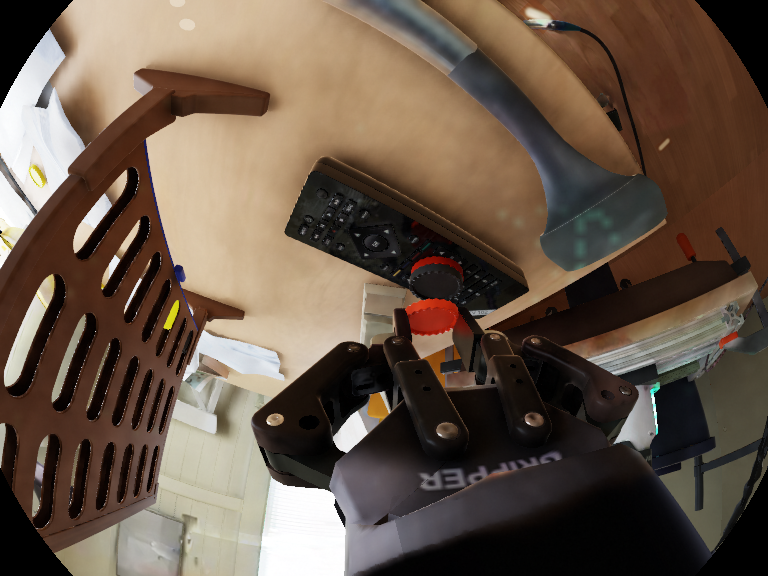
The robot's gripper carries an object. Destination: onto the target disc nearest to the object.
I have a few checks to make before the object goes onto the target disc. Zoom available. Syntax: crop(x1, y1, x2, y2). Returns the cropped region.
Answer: crop(370, 250, 490, 370)
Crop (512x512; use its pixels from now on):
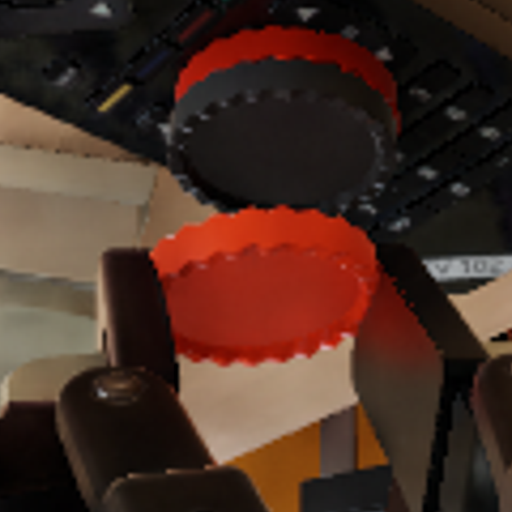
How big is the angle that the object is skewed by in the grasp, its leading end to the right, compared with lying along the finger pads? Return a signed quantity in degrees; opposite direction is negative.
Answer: 0
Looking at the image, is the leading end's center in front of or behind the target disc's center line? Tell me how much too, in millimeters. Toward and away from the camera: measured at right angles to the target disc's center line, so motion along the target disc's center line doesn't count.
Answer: behind, 1 mm
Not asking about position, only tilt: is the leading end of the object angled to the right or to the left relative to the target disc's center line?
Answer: left
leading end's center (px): (256, 271)
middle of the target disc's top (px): (281, 163)
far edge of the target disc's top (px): (279, 226)
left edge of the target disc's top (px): (165, 162)
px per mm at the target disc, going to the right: 7.0
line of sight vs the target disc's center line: 55°
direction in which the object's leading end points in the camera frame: [-0.02, -0.81, 0.58]
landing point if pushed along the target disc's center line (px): (259, 165)
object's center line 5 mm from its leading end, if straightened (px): (255, 304)
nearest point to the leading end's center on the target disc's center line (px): (280, 270)
